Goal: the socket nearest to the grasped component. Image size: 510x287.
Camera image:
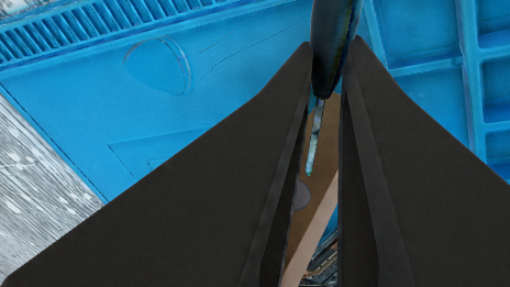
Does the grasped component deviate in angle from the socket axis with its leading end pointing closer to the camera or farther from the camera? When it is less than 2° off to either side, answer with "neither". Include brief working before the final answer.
If it were straight, the grasped component would be seen about 38° from end-on
It's seen about 39° from end-on
Its tail end leans 39 - 38 = 1° farther from the camera, so its leading end points closer to the camera
Answer: neither
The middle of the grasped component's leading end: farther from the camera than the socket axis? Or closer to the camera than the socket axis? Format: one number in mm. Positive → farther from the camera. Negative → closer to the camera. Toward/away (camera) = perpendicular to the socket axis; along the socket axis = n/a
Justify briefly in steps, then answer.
Leading end at (308, 175), socket at (292, 193)
Gap along the axis ≈ 15.5 mm
Pushed straight in, it lands at (302, 203)
Its miss has a component of 7.4 px closer to the camera
Scale that way ≈ 2.48 px/mm
Offset = 7.4 / 2.48 = 3.0 mm
Answer: -3.0
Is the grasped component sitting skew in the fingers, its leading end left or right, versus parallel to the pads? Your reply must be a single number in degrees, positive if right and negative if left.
-3
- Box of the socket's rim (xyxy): [276, 179, 309, 209]
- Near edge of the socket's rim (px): (289, 208)
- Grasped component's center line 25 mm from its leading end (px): (317, 118)
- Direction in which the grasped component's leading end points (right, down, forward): [-0.07, 0.83, 0.55]
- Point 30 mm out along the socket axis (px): (302, 134)
